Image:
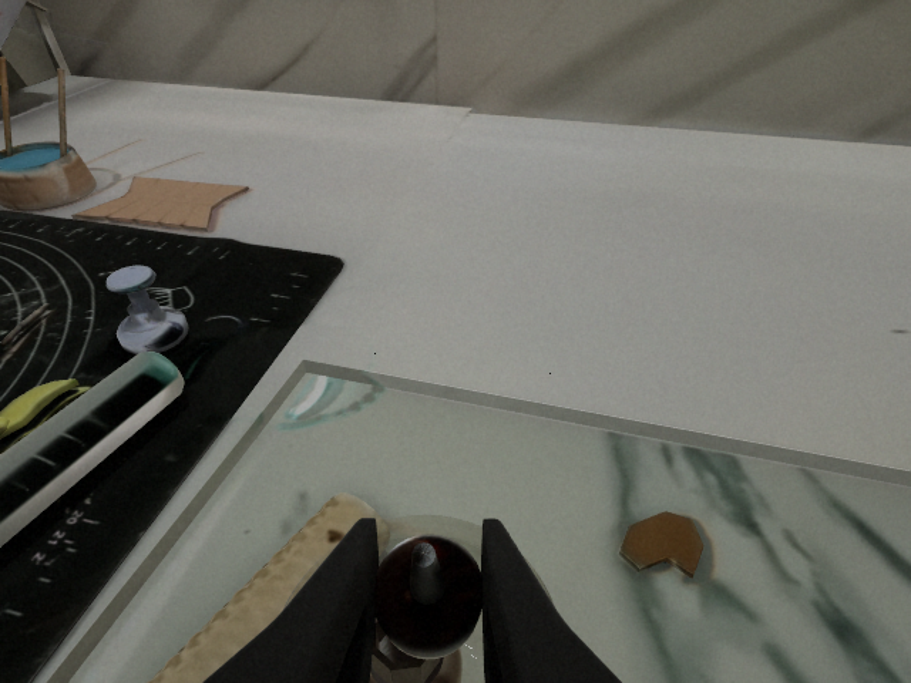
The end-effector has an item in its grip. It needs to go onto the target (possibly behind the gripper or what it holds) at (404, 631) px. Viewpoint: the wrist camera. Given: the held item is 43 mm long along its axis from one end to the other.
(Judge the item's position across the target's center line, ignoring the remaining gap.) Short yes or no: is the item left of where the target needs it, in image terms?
No
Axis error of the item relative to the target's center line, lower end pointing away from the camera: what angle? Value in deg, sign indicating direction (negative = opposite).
17
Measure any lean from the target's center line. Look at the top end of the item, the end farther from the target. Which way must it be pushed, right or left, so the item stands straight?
Right
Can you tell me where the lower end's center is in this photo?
(429, 602)
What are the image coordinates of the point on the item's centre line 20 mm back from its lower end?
(427, 584)
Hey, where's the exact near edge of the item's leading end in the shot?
(435, 659)
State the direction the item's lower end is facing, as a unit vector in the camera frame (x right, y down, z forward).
[-0.02, 0.55, 0.83]
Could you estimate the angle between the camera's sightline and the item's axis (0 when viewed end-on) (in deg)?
8
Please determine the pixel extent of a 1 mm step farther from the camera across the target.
4.8
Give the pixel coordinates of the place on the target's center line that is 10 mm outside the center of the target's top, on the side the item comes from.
(401, 610)
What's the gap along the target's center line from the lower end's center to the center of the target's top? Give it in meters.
0.0116 m
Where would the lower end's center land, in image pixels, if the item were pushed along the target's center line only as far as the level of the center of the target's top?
(431, 627)
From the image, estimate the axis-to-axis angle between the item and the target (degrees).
17
